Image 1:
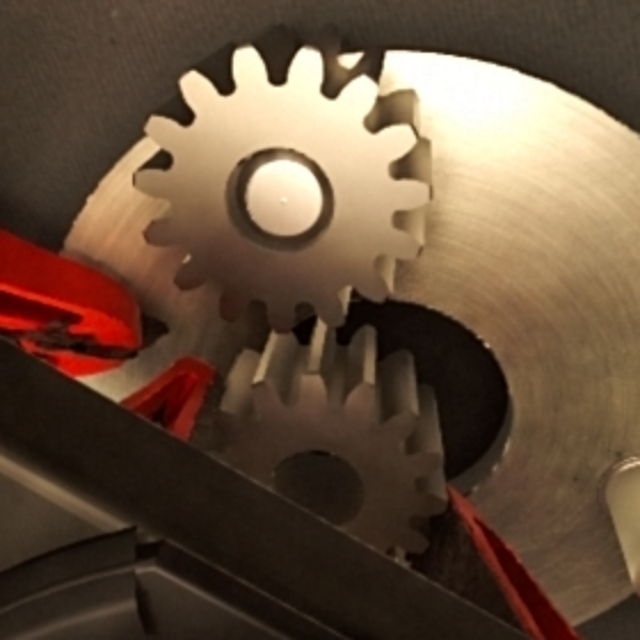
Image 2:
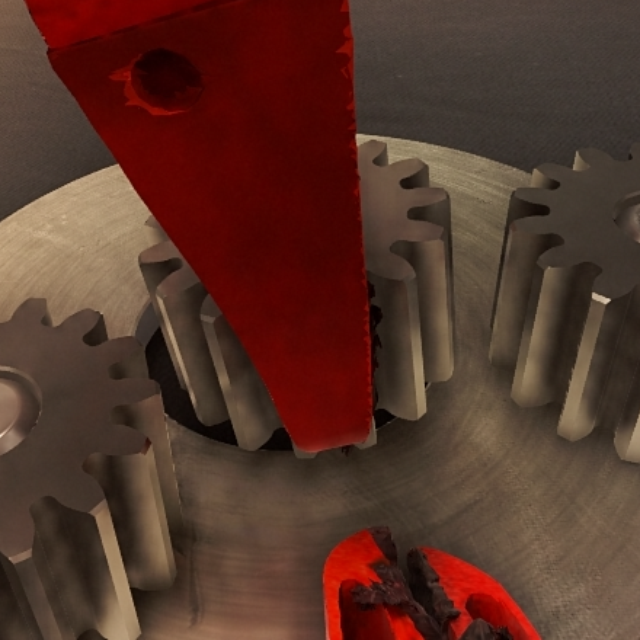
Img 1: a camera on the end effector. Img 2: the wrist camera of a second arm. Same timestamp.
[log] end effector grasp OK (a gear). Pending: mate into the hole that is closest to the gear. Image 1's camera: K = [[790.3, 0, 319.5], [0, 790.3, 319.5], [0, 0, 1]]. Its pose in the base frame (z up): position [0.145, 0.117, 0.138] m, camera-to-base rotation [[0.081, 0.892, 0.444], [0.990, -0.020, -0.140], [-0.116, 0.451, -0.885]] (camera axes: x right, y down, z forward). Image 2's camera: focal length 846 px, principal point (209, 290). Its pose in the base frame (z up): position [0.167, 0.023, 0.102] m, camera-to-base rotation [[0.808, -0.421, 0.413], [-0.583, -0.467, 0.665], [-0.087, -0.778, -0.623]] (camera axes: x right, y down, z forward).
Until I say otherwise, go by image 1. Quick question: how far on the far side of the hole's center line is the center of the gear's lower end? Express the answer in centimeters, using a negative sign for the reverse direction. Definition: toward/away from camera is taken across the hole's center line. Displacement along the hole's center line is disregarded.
0.0

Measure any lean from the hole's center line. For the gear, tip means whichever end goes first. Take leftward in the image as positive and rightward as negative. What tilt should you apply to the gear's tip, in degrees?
-1.9°

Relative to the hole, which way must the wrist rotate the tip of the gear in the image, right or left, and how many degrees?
Right, 1.9 degrees

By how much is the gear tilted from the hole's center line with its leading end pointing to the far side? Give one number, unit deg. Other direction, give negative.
7.2

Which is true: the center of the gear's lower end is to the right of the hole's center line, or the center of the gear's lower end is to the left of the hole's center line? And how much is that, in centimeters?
left, 1.0 cm

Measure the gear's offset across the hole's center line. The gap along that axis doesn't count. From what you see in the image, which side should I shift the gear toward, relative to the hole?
The right
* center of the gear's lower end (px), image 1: (326, 419)
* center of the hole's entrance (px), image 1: (380, 416)
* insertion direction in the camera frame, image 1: [0.12, -0.45, 0.88]
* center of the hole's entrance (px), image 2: (282, 331)
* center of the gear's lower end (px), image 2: (313, 349)
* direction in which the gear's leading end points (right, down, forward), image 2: [0.21, 0.75, 0.63]
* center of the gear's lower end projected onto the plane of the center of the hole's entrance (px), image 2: (314, 369)
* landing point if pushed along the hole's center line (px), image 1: (328, 407)
